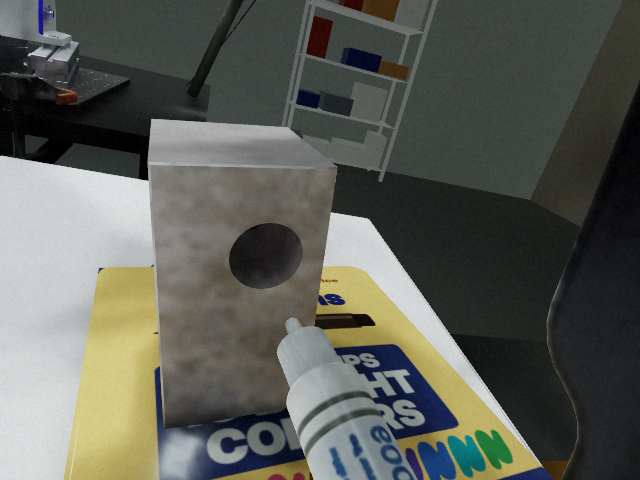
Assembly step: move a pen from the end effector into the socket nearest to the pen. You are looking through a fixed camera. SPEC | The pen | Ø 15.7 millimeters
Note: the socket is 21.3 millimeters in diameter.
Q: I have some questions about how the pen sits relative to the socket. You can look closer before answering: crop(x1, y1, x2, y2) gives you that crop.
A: crop(50, 100, 430, 480)
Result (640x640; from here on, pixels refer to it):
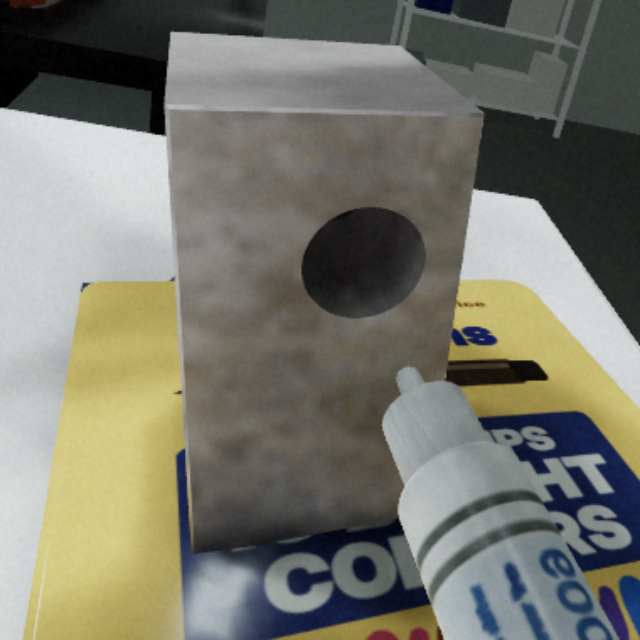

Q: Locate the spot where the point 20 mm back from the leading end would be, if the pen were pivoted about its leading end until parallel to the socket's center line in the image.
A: (450, 474)

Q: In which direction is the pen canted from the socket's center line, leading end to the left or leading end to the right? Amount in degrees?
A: 0.7 degrees left

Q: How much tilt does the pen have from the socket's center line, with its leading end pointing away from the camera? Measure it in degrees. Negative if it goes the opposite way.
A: -9.4

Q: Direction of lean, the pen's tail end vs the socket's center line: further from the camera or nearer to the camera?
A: further

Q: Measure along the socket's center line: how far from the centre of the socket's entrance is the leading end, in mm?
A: 24.7 mm

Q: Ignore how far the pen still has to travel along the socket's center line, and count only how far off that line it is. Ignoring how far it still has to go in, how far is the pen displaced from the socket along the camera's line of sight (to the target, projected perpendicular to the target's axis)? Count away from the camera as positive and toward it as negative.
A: +3.3 mm

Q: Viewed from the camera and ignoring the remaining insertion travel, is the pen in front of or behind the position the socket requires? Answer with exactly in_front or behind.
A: behind

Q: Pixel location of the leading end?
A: (404, 370)

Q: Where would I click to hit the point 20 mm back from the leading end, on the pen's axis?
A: (459, 488)

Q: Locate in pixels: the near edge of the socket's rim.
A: (342, 213)

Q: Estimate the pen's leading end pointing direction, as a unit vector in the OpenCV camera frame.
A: [-0.38, -0.56, 0.73]

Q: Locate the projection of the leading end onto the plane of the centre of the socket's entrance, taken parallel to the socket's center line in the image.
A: (365, 282)

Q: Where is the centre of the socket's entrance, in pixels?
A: (365, 264)
